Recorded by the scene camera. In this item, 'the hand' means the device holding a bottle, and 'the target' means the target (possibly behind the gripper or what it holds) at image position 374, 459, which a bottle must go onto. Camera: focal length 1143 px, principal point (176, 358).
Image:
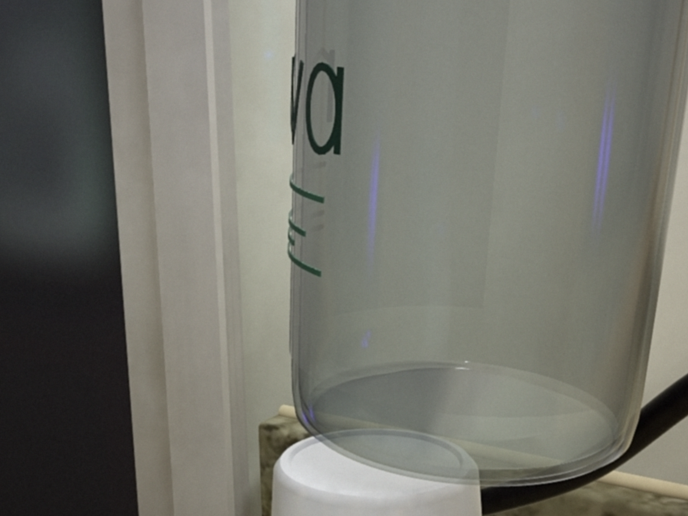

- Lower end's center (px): (457, 421)
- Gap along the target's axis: 5 mm

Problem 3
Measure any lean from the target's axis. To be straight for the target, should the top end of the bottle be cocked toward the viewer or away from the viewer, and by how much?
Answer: Away from the viewer, 2°

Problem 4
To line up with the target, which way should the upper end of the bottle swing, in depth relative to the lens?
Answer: Away from the lens
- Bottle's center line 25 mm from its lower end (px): (469, 276)

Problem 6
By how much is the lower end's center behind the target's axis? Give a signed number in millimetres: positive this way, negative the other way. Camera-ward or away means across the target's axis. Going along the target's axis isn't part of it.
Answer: +4
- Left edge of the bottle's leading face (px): (295, 410)
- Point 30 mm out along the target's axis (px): (372, 284)
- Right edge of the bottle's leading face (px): (628, 433)

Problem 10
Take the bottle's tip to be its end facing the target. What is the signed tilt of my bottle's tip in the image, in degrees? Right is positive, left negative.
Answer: -4°

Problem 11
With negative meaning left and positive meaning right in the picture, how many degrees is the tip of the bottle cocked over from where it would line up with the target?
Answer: -4°
